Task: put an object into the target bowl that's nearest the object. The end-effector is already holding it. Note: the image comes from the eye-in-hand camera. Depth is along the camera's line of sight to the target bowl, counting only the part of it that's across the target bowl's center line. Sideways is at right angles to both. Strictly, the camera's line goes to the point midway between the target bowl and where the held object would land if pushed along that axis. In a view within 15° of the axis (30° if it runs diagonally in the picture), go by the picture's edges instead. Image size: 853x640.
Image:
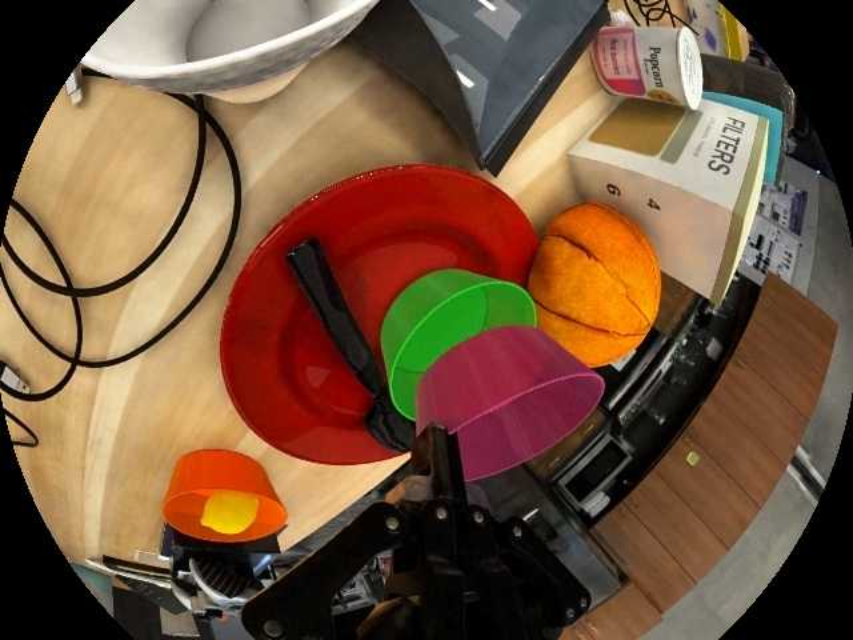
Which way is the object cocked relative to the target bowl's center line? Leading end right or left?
right
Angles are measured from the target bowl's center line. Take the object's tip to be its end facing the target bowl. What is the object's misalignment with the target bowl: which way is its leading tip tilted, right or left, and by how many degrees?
Right, 13.8 degrees
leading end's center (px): (485, 377)
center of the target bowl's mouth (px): (471, 361)
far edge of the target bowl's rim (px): (498, 389)
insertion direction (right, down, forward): [-0.47, -0.51, 0.72]
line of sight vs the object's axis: 59.9°
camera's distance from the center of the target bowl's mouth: 20.4 cm
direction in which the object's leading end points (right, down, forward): [-0.27, -0.65, 0.71]
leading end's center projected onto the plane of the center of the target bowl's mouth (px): (472, 362)
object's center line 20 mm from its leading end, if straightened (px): (504, 397)
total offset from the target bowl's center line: 1.9 mm
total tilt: 13.8°
